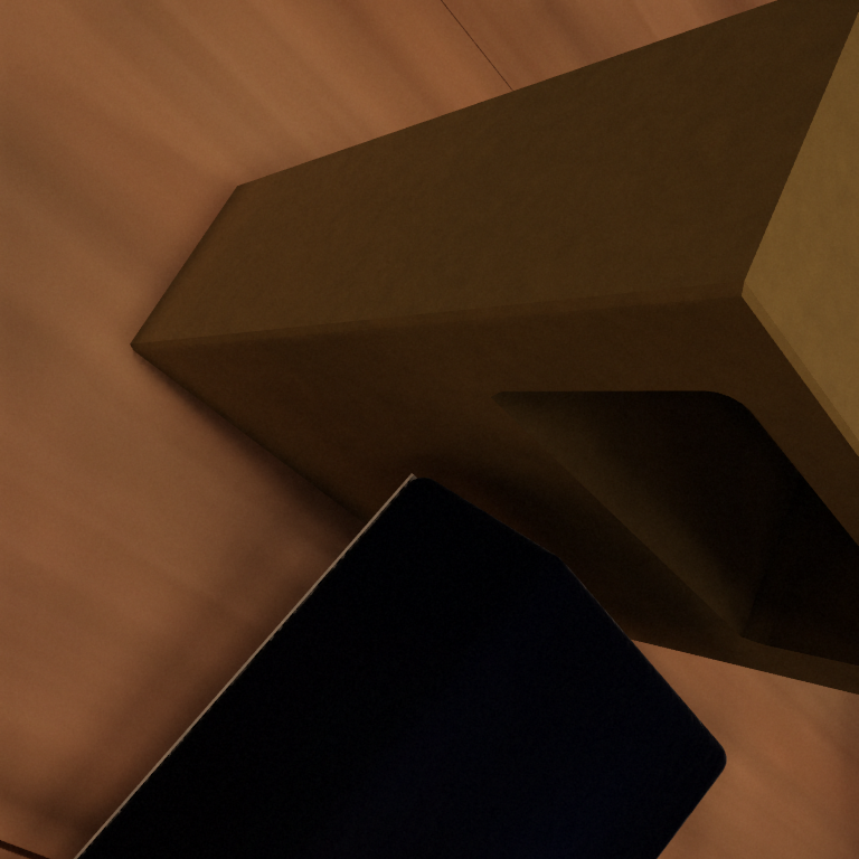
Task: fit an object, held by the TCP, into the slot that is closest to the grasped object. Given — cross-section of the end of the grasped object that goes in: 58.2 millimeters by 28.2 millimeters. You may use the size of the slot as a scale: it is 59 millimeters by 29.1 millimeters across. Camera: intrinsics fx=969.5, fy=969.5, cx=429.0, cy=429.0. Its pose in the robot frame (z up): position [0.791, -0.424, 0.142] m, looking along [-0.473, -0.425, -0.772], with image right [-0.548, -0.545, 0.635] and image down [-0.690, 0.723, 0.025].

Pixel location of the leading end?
x=588, y=619

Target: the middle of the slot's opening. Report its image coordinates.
x=741, y=548

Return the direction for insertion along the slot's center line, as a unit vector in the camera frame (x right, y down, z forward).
[0.44, -0.83, 0.34]

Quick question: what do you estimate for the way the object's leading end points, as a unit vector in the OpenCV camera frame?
[0.65, -0.74, 0.16]

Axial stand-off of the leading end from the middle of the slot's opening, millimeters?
7.5 mm

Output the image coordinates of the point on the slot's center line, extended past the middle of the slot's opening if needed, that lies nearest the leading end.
x=717, y=610

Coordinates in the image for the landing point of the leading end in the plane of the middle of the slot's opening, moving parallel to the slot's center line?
x=610, y=569

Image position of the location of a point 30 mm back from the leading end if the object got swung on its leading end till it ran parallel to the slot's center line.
x=494, y=838

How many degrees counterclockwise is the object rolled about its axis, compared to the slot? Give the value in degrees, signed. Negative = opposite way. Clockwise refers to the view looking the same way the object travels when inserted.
-8

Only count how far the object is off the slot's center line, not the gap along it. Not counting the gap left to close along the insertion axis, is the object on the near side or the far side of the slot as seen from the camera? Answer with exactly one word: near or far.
far

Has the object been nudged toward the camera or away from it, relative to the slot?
Away from it

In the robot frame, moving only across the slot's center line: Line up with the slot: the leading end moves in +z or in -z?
+z

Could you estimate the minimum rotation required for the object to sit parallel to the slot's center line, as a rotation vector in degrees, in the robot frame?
[16, 3, 5]

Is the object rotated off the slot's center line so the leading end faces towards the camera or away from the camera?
towards

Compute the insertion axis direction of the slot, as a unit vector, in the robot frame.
[0.17, -0.98, 0.00]

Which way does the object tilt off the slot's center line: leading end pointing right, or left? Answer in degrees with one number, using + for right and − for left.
15

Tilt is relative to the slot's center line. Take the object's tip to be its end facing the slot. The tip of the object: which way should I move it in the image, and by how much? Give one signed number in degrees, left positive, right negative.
15°

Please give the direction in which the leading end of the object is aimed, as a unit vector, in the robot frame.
[0.08, -0.96, 0.27]

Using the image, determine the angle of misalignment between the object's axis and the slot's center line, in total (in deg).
17 deg

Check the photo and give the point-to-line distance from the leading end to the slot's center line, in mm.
29.4 mm
